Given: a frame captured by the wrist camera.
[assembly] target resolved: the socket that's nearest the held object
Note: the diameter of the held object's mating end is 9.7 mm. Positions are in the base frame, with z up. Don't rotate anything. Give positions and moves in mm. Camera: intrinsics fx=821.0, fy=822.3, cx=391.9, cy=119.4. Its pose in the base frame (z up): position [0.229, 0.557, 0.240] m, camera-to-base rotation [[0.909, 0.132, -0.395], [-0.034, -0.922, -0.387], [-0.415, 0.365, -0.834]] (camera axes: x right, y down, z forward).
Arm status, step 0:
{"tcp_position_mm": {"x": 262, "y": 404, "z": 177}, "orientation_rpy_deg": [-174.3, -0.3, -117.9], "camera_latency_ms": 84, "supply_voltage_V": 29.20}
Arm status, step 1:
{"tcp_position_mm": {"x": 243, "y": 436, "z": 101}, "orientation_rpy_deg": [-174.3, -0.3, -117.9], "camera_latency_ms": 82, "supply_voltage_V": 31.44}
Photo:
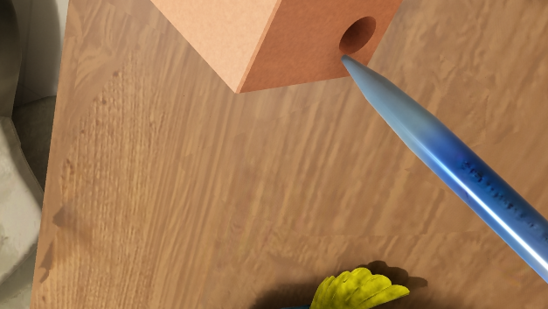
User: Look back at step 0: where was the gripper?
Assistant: {"x": 262, "y": 404, "z": 177}

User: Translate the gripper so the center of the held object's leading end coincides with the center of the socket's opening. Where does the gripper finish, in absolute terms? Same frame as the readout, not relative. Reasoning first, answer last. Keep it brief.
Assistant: Now at {"x": 243, "y": 436, "z": 101}
Move by {"x": 1, "y": 4, "z": -6}
x: 243 + 1 = 244
y: 436 + 4 = 440
z: 101 - 6 = 95
So: {"x": 244, "y": 440, "z": 95}
